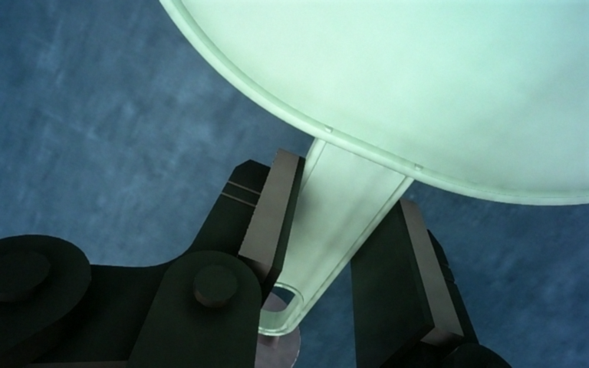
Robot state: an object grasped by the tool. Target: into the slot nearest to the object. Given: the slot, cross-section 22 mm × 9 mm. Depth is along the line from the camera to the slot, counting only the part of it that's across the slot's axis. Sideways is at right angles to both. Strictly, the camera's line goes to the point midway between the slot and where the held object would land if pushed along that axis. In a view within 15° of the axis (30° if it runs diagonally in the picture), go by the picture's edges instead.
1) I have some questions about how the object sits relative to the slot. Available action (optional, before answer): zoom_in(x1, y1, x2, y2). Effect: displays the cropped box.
zoom_in(130, 88, 410, 368)
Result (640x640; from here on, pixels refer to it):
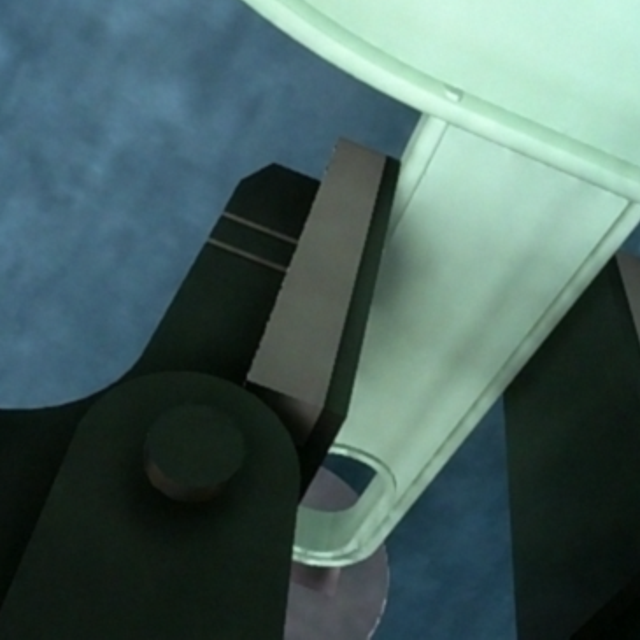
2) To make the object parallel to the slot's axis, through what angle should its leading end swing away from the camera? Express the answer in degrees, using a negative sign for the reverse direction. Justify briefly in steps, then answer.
If it were straight, the object would be seen about 32° from end-on
It's seen about 32° from end-on
Its tail end leans 32 - 32 = 0°
Final answer: 0
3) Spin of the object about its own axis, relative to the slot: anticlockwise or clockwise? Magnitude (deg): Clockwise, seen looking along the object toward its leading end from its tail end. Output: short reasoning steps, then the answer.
Across its leading end, its midline runs from (261, 527) to (327, 550)
Matched to the slot, that would run from (261, 526) to (327, 551)
So it's rolled about 1° anticlockwise
Final answer: Anticlockwise, 1°
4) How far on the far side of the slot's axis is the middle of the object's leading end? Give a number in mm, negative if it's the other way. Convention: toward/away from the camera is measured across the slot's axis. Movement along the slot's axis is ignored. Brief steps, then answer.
Leading end at (294, 538), slot at (281, 552)
Gap along the axis ≈ 20.5 mm
Pushed straight in, it lands at (258, 599)
Its miss has a component of 52.4 px nearer to the camera
Scale that way ≈ 5.54 px/mm
Offset = 52.4 / 5.54 = 9.5 mm
Final answer: -9.5
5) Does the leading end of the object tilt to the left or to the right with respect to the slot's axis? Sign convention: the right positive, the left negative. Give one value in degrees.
-1
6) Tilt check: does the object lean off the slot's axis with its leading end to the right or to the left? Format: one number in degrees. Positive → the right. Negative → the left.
-1
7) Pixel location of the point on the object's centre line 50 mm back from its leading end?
(426, 327)
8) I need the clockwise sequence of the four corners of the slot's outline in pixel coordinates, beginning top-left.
(231, 509), (343, 550), (334, 597), (215, 554)
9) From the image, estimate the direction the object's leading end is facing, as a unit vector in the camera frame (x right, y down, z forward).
[-0.36, 0.73, 0.58]
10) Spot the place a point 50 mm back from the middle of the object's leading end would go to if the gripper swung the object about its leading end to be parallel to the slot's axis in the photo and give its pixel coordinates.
(422, 322)
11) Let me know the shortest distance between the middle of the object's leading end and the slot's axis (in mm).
9.5 mm
